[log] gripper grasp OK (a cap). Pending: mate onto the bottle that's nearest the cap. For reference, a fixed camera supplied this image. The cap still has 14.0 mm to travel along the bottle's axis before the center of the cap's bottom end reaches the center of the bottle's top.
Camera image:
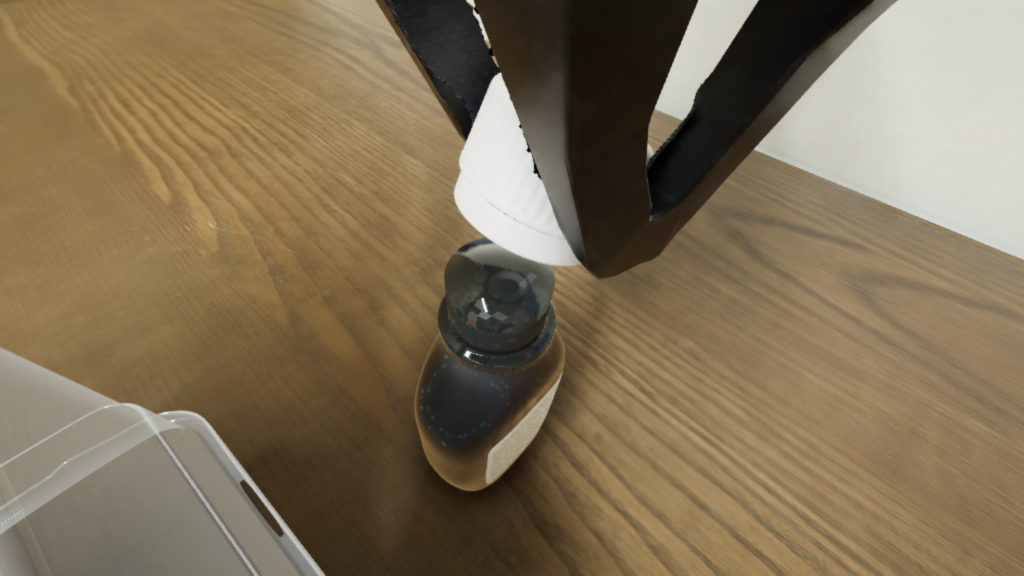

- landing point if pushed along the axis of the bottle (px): (519, 267)
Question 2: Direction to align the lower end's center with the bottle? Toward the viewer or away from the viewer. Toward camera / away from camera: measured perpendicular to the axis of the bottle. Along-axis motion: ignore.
toward
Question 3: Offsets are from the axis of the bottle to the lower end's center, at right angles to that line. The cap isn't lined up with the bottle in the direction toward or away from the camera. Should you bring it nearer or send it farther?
Nearer
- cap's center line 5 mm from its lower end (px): (536, 196)
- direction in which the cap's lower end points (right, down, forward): [-0.39, 0.73, 0.57]
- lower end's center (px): (525, 218)
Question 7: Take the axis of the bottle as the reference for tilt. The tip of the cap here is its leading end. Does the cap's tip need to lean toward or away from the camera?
It needs to lean away from the camera.
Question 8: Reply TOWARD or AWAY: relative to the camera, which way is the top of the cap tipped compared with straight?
AWAY
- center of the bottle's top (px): (500, 275)
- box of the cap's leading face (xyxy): [453, 178, 591, 268]
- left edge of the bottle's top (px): (444, 269)
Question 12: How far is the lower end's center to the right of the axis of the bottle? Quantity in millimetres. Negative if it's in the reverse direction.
4.0
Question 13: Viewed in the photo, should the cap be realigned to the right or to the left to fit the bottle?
Left
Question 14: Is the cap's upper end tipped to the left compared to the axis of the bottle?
no
